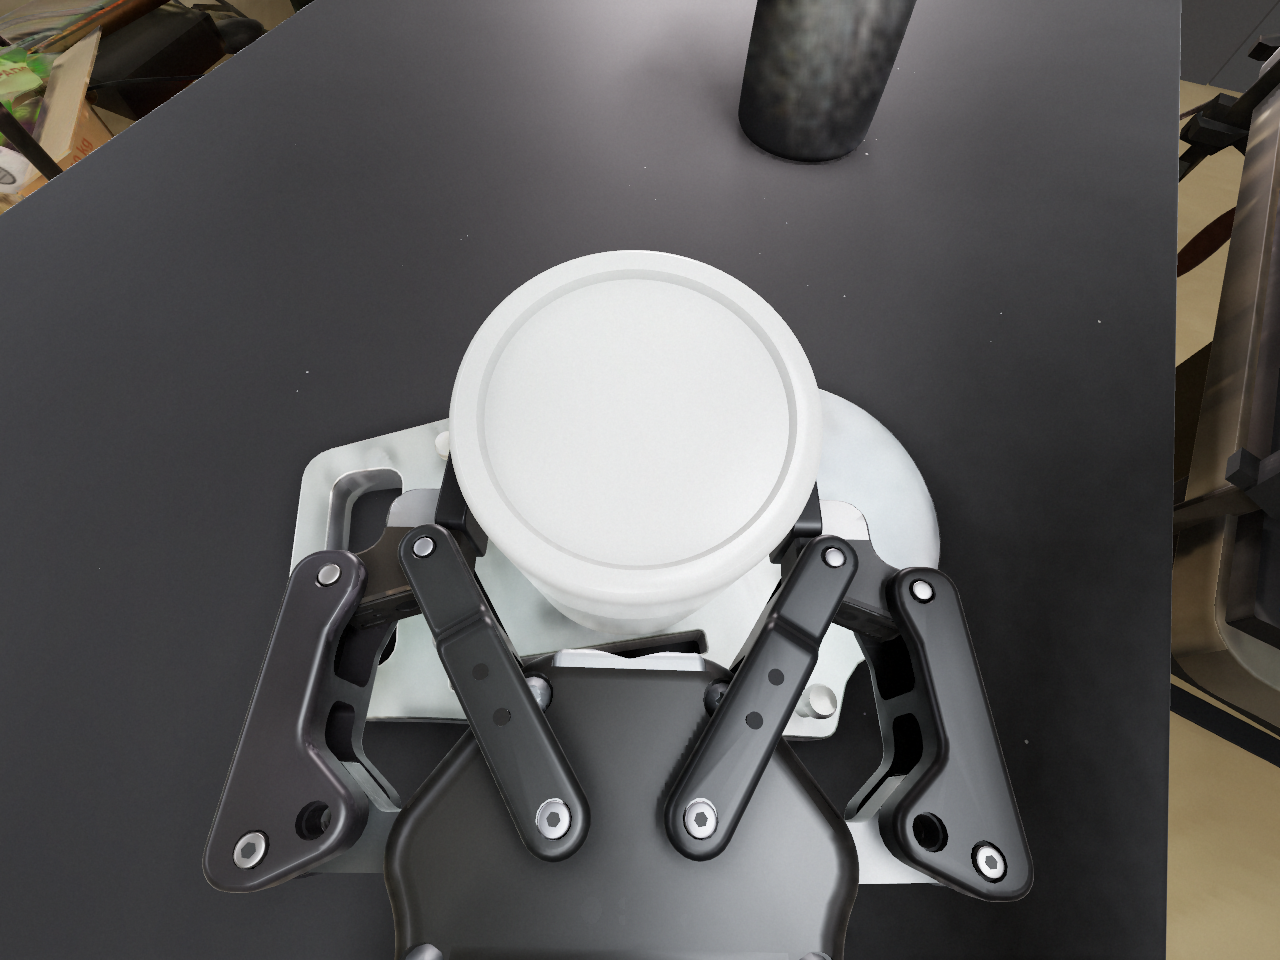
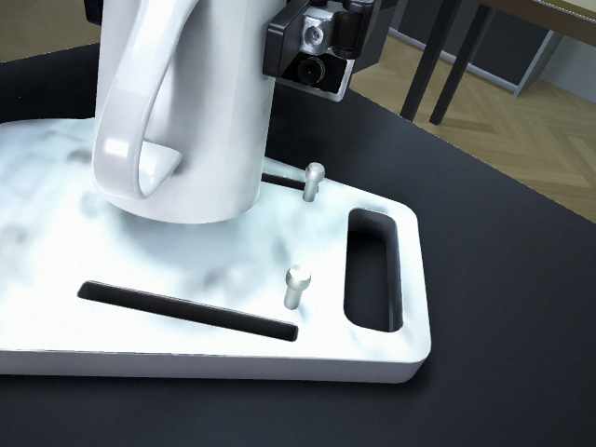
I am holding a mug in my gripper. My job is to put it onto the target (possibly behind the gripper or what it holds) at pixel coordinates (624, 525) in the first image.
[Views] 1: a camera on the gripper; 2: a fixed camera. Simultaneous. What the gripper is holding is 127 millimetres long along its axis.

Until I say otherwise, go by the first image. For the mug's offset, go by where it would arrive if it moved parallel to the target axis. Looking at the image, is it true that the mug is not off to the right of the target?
No
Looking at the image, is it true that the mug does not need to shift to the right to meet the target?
Yes
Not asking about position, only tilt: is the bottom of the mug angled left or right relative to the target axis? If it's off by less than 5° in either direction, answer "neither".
neither
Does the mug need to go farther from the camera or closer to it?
Farther from the camera, by 8.1 mm.
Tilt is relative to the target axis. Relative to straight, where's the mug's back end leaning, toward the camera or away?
It's leaning toward the camera.
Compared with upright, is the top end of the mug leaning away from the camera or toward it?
toward
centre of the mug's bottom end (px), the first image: x=627, y=524
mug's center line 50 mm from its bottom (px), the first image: x=630, y=498
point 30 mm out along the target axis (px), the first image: x=624, y=495
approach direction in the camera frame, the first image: [-0.03, 0.45, 0.89]
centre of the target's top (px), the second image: x=174, y=219
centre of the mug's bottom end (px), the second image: x=179, y=180
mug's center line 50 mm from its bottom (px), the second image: x=189, y=86
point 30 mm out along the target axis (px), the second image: x=174, y=176
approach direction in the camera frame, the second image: [-0.18, 0.71, 0.68]
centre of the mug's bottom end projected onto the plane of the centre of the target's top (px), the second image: x=178, y=209
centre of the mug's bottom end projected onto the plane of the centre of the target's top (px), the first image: x=627, y=543
